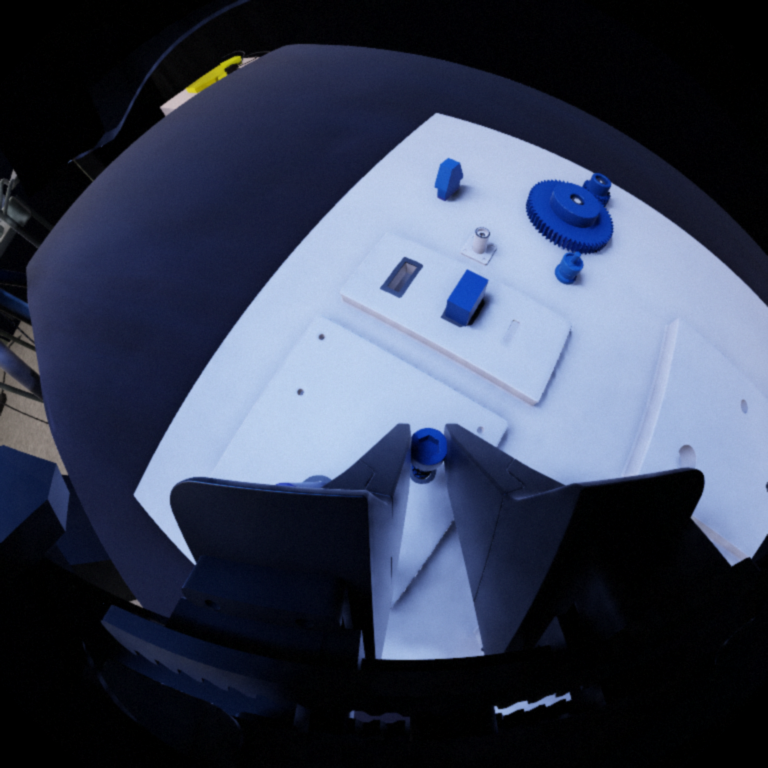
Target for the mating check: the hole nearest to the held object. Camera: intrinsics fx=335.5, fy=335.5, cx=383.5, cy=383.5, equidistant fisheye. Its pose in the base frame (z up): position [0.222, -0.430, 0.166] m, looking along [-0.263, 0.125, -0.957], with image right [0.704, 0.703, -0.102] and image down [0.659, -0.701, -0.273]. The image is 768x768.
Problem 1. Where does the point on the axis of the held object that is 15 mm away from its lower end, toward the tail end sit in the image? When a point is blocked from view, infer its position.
[425, 457]

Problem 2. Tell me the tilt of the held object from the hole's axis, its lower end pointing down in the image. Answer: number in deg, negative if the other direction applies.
13

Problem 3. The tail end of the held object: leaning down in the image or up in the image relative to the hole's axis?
Up

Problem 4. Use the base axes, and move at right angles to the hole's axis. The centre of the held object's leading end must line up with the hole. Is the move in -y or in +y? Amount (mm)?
0.1 mm +y

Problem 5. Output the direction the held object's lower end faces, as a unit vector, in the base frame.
[0.11, -0.21, -0.97]

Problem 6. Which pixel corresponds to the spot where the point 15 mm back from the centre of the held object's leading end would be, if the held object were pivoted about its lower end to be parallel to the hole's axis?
[422, 467]

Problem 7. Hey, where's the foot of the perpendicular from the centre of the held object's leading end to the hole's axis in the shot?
[422, 468]

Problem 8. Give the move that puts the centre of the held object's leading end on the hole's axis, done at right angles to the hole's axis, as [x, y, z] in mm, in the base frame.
[0.2, 0.1, 0.0]

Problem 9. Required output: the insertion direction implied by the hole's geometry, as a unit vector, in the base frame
[0.00, 0.00, -1.00]

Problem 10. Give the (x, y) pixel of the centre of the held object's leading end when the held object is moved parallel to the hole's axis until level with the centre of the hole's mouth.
[421, 469]

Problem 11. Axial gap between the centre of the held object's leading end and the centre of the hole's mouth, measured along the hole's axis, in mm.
Hard to tell when looking along the axis: about 7 to 23 mm. A look from the side would settle it.

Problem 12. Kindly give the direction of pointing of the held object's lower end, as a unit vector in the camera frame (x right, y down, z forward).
[0.03, 0.48, 0.88]

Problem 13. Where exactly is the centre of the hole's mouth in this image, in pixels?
[421, 469]

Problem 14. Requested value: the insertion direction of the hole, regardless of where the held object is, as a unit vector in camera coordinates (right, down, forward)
[0.10, 0.27, 0.96]

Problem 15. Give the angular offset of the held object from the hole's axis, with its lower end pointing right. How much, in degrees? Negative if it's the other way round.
-4

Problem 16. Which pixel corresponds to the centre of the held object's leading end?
[422, 468]
